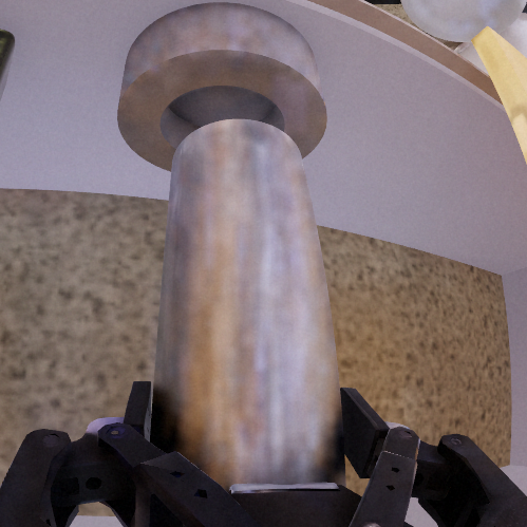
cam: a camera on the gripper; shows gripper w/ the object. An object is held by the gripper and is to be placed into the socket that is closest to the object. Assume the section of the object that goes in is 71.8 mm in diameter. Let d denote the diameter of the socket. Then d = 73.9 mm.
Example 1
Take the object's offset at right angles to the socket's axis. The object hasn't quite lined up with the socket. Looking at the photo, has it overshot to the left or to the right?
It has overshot to the right.
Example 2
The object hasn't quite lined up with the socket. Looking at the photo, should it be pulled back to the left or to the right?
It should be pulled back to the left.
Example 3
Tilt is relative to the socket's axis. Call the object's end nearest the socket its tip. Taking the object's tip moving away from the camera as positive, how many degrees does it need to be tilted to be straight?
-10°
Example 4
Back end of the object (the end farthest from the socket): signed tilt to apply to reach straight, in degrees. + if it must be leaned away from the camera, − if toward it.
10°
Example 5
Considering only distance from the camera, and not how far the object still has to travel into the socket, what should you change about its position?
Move it farther from the camera
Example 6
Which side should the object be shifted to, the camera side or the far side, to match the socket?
The far side, 6.7 mm.
